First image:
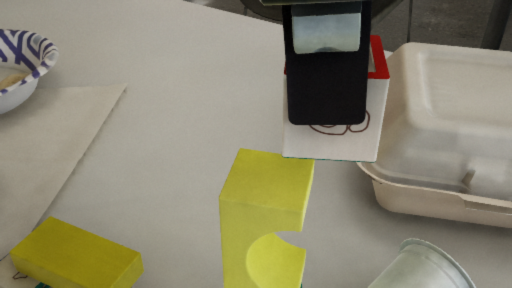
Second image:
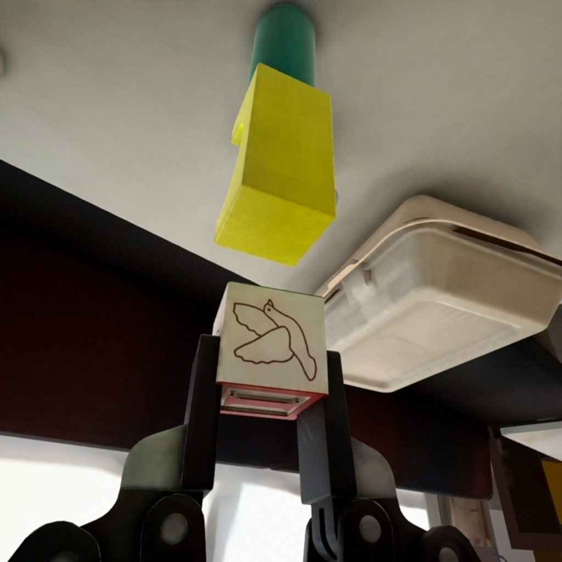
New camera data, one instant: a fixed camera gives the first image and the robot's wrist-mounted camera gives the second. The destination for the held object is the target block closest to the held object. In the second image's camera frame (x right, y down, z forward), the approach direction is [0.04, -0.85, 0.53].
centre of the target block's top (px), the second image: (271, 231)
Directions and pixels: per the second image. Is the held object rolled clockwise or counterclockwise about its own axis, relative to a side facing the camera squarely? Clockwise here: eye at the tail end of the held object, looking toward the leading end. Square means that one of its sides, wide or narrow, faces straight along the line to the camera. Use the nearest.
clockwise
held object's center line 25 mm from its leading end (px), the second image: (261, 387)
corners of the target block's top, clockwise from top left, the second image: (241, 184), (337, 217), (293, 267), (212, 244)
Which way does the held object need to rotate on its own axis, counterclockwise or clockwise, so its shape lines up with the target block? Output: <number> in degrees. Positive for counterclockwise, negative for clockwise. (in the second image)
-7.3
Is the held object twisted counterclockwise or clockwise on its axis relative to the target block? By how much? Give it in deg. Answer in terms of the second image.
counterclockwise, 7.3 deg
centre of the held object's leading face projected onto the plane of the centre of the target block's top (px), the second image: (268, 267)
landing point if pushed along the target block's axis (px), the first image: (323, 172)
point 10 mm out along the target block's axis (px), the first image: (269, 154)
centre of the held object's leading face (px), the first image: (327, 133)
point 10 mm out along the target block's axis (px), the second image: (269, 258)
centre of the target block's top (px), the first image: (268, 176)
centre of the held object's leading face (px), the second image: (265, 311)
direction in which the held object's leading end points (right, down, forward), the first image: [0.01, 0.81, 0.59]
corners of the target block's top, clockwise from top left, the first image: (239, 146), (315, 157), (303, 211), (217, 196)
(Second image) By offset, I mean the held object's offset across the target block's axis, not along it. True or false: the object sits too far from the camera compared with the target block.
True
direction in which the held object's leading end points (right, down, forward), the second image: [0.02, -0.84, 0.54]
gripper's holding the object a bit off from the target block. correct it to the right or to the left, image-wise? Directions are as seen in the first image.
to the left
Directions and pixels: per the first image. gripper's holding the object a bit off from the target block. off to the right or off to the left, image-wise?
to the right
